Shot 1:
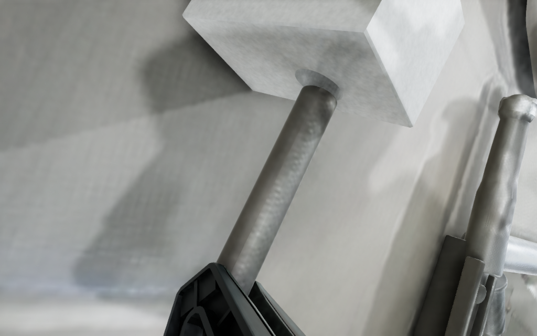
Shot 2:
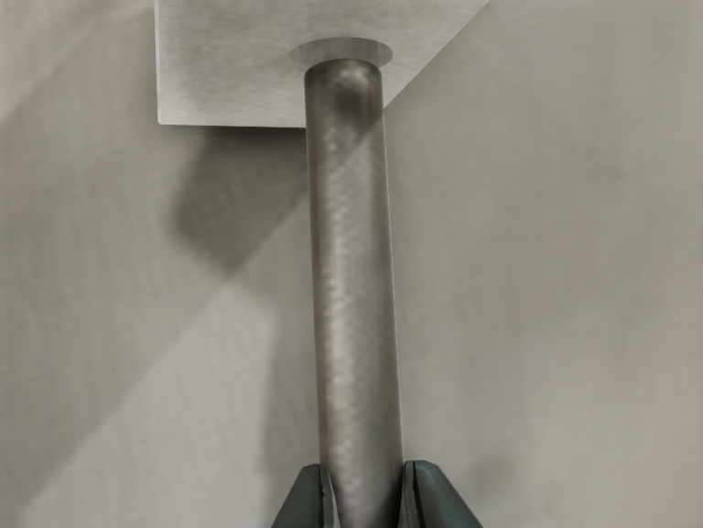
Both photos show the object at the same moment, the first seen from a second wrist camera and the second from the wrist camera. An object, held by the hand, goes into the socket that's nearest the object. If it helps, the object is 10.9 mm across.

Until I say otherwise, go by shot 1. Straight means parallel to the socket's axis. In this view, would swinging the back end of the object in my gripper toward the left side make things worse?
No
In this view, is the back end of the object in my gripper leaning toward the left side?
No
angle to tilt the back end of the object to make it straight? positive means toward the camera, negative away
-4°
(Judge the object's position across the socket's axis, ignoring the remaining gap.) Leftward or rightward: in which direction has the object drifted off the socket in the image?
Rightward
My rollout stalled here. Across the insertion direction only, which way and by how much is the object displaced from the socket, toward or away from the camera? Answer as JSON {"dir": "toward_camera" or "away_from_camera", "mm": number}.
{"dir": "toward_camera", "mm": 2.0}
